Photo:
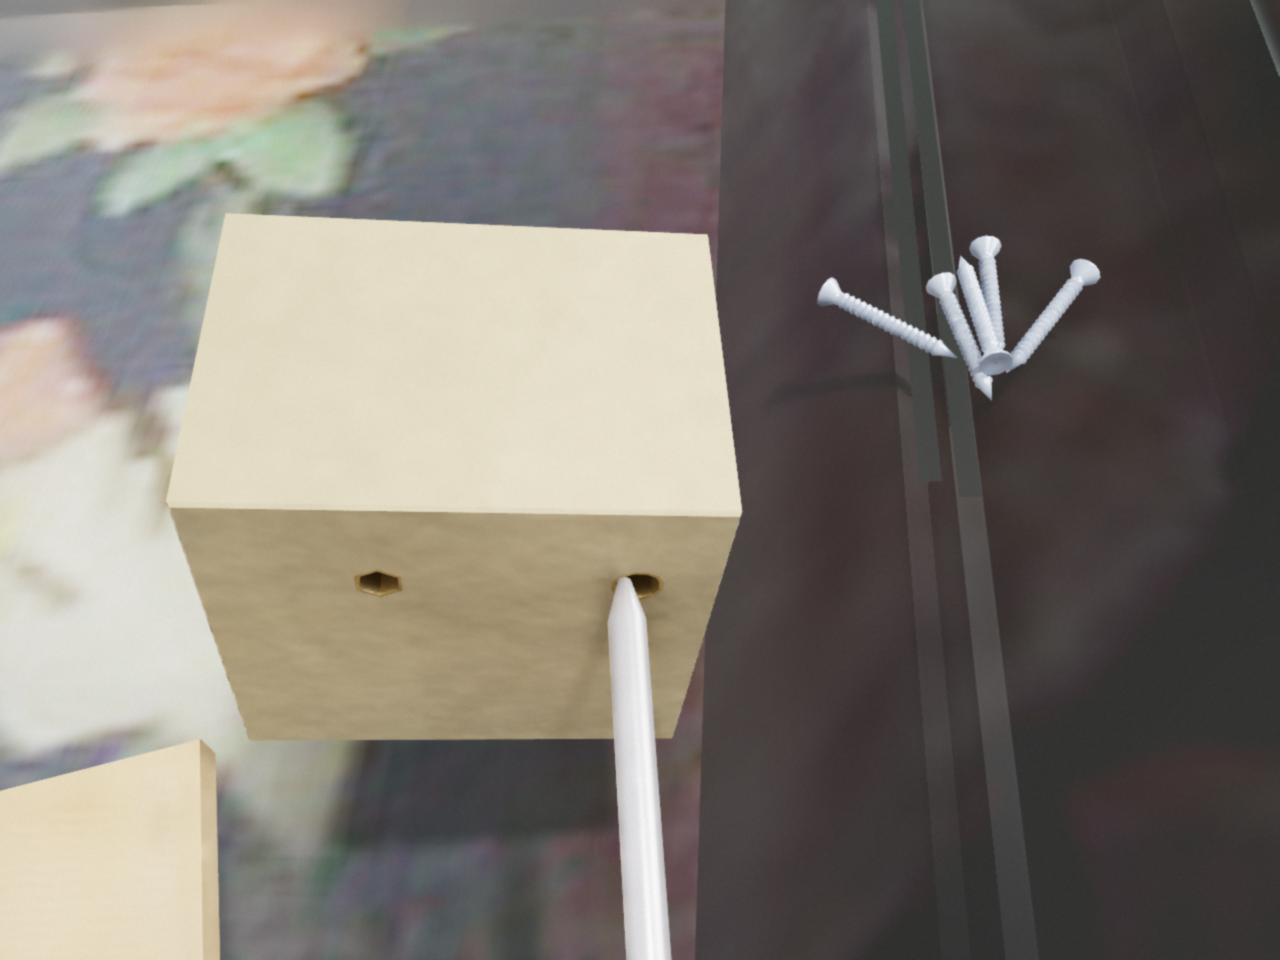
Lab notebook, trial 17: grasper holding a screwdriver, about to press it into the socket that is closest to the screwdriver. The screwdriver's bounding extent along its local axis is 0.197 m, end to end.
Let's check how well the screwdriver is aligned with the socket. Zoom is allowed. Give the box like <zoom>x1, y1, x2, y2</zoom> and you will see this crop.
<zoom>470, 450, 800, 780</zoom>
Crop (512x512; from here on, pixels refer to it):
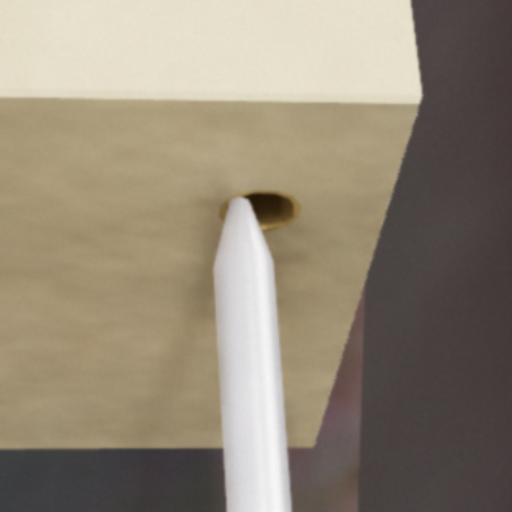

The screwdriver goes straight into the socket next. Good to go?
Not yet. Tilt the screwdriver's tail end 4° toward the camera, pivoting on its leading end. Move the screwdriver 2 mm right and 3 mm away from the camera. Then slide it straight in.

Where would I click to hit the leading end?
[239, 202]

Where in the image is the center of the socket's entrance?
[260, 211]

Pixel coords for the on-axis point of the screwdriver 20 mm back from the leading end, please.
[252, 419]

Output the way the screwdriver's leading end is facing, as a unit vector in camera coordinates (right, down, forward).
[-0.06, -0.85, 0.53]

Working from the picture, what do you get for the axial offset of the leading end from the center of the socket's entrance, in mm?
1 mm

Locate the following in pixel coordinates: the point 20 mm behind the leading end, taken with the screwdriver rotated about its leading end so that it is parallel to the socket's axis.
[250, 413]

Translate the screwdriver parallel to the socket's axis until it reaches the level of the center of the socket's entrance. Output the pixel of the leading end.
[238, 193]

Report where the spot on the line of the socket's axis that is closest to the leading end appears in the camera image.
[260, 219]
